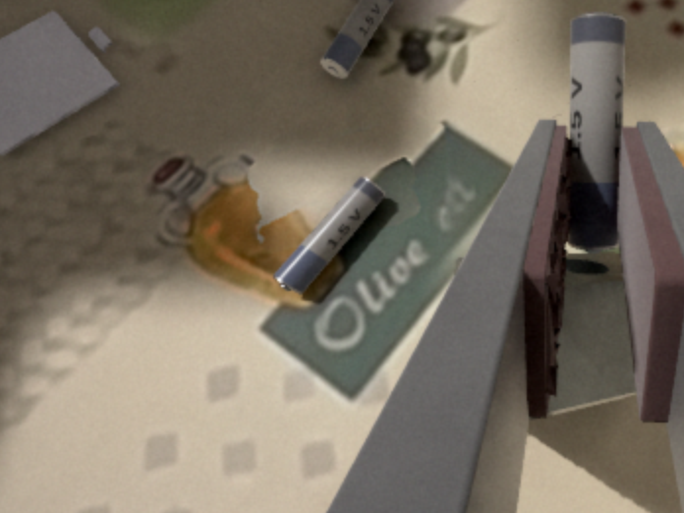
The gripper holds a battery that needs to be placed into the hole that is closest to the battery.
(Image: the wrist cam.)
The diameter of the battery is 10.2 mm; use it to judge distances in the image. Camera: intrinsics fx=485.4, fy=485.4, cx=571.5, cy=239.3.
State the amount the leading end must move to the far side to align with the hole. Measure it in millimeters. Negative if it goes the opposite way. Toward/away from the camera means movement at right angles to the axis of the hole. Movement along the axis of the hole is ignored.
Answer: 0.1

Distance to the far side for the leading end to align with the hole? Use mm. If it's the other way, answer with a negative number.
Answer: 0.1

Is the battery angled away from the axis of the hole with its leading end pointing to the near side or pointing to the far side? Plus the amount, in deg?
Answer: near side, 1°

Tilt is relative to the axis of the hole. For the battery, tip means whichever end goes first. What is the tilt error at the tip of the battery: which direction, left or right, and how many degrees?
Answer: Right, 5°
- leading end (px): (593, 251)
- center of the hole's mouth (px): (581, 266)
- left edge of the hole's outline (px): (554, 263)
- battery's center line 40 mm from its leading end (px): (597, 42)
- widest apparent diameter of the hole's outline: 55 px
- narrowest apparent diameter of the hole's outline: 14 px
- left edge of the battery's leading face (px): (568, 250)
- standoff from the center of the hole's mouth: 3.4 mm
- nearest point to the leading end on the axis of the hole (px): (583, 250)
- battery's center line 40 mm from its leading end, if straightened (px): (618, 42)
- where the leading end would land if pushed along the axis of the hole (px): (591, 267)
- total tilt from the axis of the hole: 5°
